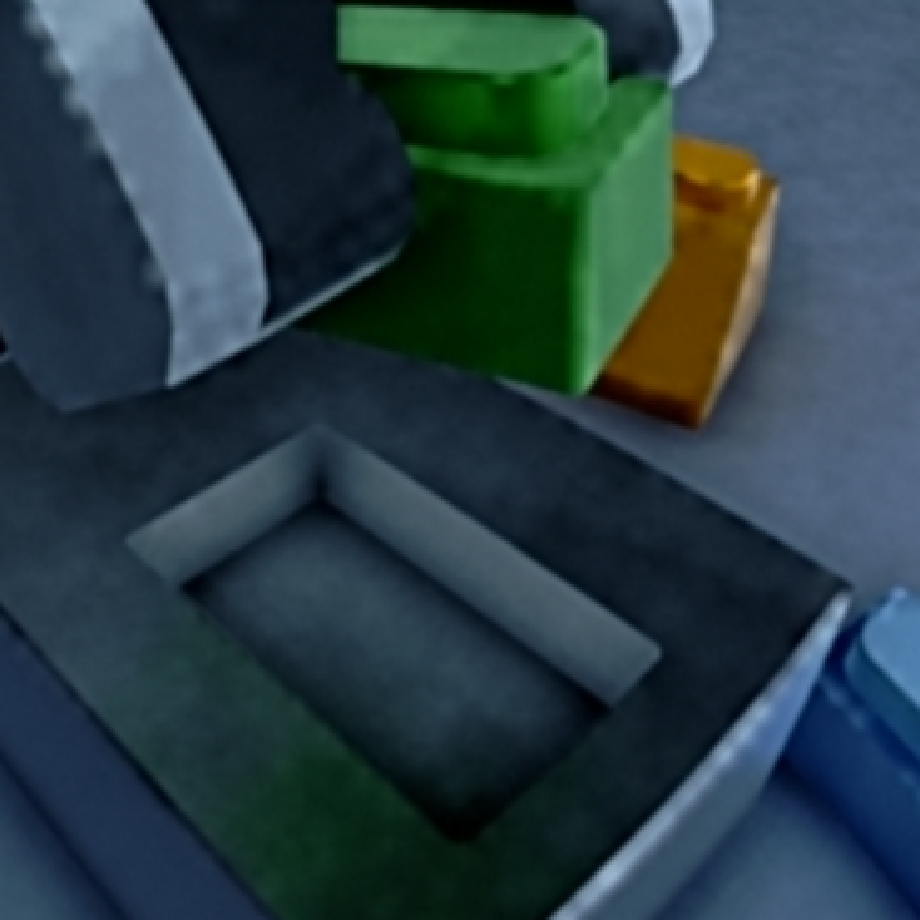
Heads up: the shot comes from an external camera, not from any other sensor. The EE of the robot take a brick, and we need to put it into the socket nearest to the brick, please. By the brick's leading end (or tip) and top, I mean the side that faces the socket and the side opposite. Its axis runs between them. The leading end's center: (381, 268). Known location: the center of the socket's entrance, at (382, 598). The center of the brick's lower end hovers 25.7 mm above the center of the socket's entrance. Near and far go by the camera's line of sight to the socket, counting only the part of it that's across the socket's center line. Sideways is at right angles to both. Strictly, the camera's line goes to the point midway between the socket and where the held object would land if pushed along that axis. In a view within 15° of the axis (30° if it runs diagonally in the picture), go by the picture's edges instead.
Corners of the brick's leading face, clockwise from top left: (98, 279), (244, 183), (674, 254), (580, 400)
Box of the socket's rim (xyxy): [122, 420, 665, 847]
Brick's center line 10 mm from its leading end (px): (367, 104)
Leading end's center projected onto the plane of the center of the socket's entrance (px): (374, 579)
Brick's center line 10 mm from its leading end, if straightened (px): (374, 109)
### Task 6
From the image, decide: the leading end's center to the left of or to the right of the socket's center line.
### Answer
Left
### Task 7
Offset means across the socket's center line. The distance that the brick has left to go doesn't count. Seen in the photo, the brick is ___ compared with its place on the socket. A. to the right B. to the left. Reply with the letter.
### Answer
B
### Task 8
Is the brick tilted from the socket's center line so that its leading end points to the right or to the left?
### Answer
Right
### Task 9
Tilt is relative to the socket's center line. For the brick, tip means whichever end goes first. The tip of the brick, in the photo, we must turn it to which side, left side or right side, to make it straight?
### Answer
left
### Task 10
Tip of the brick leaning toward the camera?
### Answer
Yes
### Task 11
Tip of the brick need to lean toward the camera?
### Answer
No
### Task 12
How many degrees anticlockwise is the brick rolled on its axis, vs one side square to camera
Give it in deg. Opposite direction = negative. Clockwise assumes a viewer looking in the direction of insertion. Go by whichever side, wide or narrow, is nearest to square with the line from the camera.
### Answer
-31
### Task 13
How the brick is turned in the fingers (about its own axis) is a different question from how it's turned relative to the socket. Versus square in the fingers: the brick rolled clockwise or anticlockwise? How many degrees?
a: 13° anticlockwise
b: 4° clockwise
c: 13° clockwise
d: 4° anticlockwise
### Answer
a
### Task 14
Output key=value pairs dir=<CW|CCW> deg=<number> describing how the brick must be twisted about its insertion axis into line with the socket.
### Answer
dir=CW deg=14
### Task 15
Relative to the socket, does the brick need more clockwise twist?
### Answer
Yes.
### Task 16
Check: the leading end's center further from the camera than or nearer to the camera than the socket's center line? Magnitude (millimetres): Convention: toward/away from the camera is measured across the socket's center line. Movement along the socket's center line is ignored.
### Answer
1.8 mm further
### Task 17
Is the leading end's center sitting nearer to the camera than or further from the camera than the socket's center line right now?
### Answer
Further
